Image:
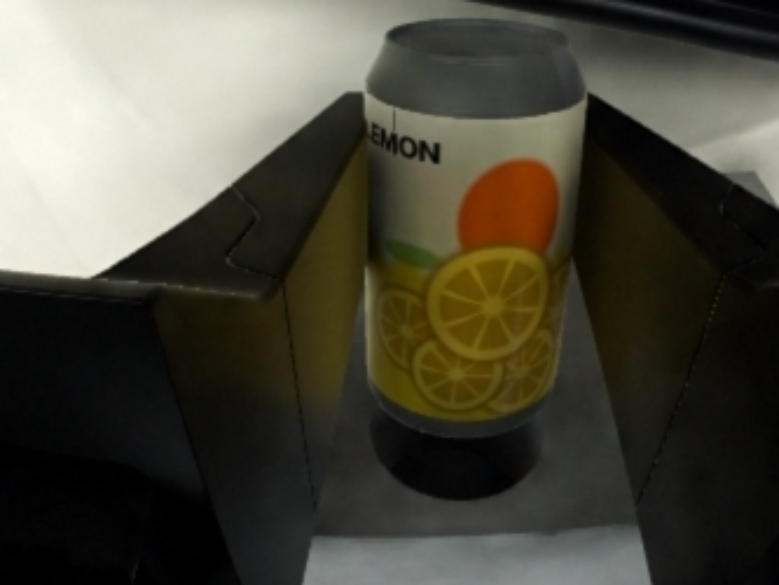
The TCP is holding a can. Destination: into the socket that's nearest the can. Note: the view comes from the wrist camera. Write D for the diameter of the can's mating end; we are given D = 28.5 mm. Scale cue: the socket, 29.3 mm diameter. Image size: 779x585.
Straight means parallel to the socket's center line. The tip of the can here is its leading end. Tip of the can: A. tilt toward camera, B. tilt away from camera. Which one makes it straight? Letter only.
B
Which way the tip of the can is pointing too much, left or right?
It points too much to the right.
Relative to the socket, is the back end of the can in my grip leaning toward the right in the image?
No
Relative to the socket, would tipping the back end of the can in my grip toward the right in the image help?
Yes
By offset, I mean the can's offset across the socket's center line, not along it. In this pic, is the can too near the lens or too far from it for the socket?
Too near
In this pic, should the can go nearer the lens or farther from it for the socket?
Farther
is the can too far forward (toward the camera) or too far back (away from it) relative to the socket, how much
too far forward, 1.8 mm
